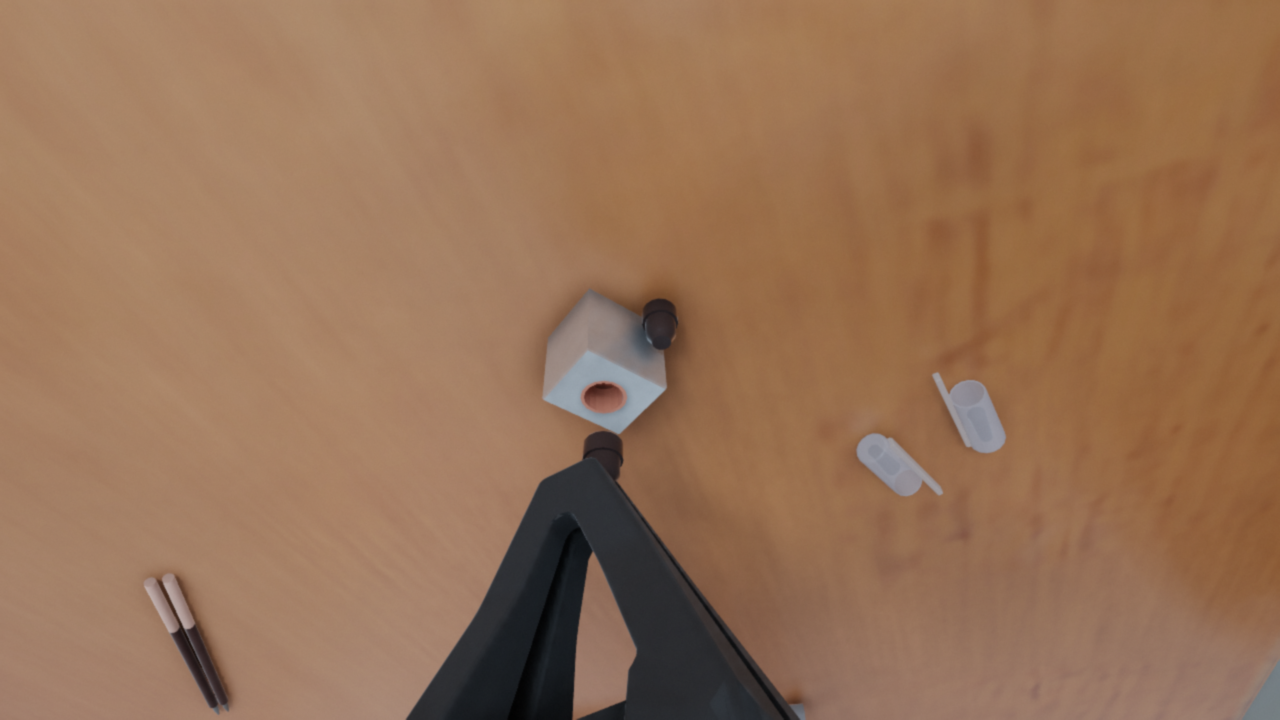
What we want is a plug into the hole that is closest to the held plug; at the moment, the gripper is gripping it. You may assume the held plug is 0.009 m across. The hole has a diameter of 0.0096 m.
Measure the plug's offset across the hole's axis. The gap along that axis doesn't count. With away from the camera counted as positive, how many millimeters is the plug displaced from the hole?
-3 mm
